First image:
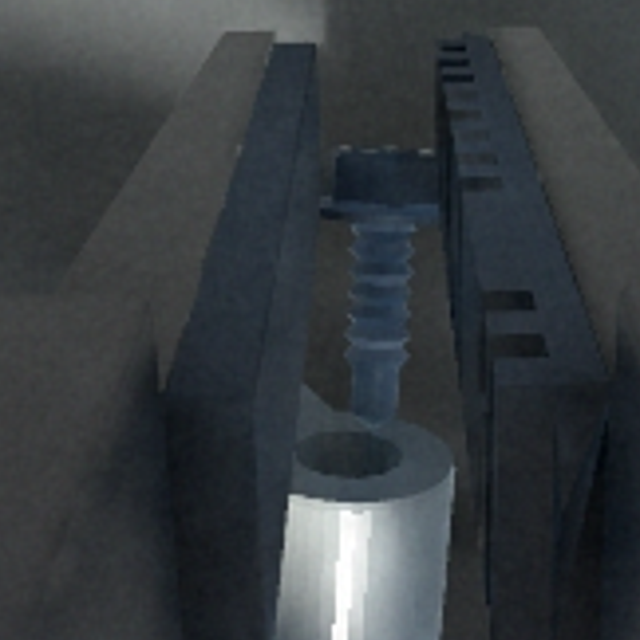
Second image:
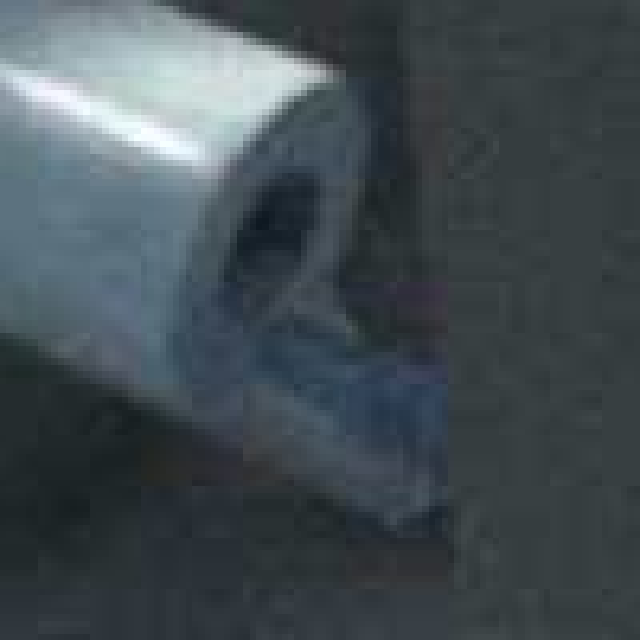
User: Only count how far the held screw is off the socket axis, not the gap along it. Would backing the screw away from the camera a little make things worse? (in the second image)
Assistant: Yes

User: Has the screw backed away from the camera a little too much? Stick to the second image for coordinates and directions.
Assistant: Yes

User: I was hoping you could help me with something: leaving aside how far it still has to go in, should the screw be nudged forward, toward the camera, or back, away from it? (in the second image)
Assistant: forward

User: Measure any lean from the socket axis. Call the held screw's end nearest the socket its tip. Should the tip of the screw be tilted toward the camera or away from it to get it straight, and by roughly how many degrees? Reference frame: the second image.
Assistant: Away from the camera, 7°

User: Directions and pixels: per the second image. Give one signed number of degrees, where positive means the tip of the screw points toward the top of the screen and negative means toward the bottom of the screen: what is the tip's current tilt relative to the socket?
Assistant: 5

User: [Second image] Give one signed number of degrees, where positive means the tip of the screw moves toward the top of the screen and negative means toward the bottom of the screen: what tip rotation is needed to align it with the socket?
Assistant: -5

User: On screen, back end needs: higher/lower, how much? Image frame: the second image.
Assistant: Higher, 5°

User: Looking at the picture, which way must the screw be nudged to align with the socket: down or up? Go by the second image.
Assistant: Up

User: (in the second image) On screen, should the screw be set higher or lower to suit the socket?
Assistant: higher
